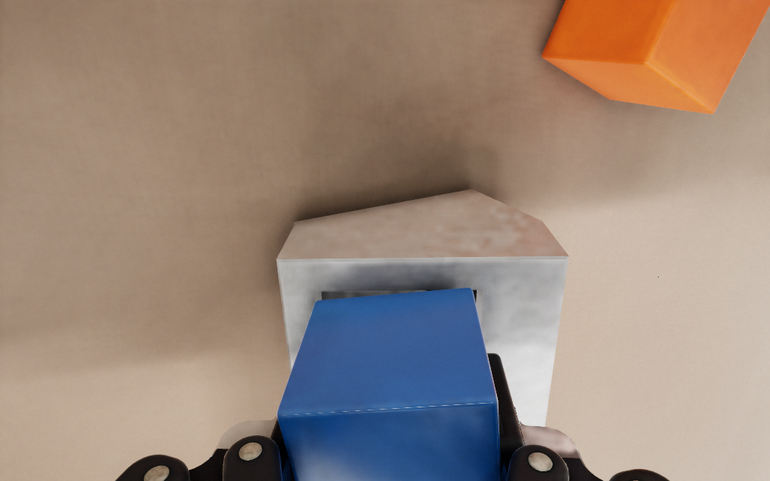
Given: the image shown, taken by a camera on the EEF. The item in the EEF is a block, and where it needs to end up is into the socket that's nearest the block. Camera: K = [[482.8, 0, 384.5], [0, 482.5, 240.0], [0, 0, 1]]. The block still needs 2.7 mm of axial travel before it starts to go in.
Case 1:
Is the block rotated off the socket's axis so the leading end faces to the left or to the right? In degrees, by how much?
Right, 2°
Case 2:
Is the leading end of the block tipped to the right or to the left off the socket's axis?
Right
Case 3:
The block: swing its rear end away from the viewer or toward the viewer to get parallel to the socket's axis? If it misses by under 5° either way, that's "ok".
ok
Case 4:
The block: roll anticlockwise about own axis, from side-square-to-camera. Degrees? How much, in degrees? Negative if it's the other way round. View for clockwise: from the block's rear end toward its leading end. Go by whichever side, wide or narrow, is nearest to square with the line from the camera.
8
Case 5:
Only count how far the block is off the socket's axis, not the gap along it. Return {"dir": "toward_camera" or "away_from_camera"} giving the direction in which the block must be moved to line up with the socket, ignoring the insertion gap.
{"dir": "away_from_camera"}
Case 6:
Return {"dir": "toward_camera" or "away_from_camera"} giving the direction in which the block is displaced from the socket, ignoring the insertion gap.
{"dir": "toward_camera"}
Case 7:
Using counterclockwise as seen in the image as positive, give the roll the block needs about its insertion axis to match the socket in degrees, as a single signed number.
-6
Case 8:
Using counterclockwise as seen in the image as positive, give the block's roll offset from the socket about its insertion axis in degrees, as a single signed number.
6
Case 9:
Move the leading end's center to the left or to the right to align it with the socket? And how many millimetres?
Left, 0.6 mm
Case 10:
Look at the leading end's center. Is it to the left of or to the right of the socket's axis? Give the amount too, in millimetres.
Right, 0.6 mm
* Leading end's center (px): (401, 356)
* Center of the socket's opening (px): (399, 359)
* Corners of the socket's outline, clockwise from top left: (314, 291), (483, 289), (475, 420), (326, 420)
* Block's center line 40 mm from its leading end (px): (397, 455)
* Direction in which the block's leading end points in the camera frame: [0.05, -0.41, 0.91]
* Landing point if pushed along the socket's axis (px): (401, 351)
